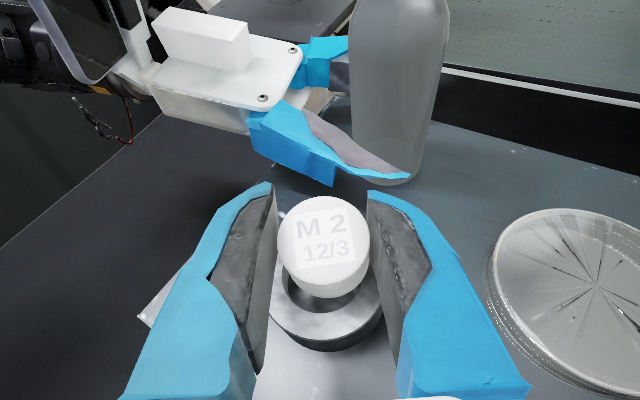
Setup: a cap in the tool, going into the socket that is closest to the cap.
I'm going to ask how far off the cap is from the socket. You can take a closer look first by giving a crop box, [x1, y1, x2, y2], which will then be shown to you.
[240, 210, 410, 380]
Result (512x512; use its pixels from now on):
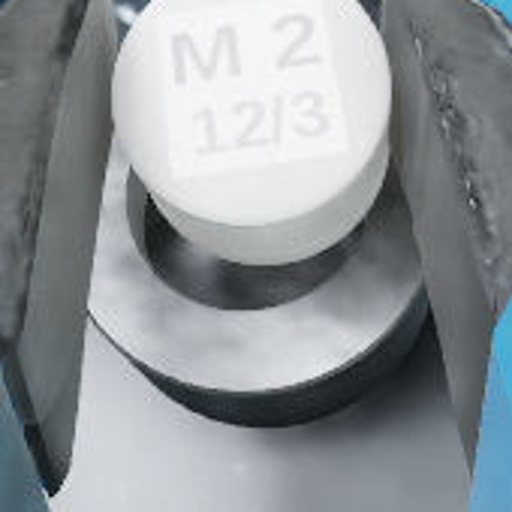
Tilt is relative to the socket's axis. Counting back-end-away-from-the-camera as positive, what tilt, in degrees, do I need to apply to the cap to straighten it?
8.9 degrees
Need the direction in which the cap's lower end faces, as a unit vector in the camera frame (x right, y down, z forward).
[0.10, 0.45, 0.89]
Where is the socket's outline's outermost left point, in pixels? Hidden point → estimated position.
[127, 218]
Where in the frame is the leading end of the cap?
[263, 135]
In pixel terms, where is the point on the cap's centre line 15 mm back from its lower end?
[256, 107]
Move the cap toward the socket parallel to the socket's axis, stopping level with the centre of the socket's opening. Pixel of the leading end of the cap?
[271, 167]
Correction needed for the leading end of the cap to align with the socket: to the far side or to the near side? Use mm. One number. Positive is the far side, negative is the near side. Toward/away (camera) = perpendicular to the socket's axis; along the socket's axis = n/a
-1.6
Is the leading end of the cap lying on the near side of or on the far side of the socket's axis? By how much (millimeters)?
1.6 mm to the far side
